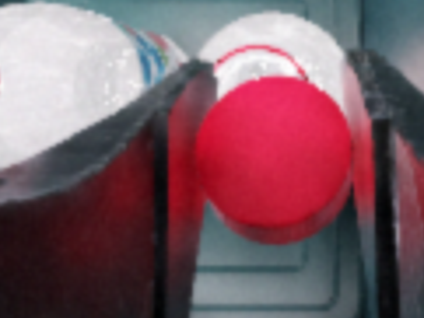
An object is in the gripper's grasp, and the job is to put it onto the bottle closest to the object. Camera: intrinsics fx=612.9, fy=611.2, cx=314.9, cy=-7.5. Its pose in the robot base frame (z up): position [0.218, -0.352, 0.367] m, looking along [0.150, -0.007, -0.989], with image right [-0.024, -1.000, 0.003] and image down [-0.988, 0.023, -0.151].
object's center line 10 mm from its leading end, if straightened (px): [276, 173]

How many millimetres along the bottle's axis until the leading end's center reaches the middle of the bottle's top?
Unclear from nearly end-on: probably 13 to 30 mm. A look from the side would settle it.
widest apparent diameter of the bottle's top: 98 px
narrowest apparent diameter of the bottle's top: 95 px

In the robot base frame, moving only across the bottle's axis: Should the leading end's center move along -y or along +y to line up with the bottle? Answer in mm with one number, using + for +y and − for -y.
8.3
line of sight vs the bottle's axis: 5.8°

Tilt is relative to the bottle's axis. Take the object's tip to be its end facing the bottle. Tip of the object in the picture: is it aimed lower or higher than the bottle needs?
lower
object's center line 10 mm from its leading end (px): [274, 150]
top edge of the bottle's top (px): [252, 53]

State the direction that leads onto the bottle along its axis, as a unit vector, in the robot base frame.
[0.00, 0.00, -1.00]
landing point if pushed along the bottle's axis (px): [285, 153]

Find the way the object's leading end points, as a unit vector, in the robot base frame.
[-0.44, -0.04, -0.90]

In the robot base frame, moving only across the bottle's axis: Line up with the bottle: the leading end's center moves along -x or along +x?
+x
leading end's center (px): [279, 166]

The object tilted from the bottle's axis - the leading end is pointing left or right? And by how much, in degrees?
right, 2.9°
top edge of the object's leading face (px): [283, 98]
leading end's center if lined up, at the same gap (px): [239, 105]

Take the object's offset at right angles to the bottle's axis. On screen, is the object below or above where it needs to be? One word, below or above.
below

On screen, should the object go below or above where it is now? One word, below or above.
above
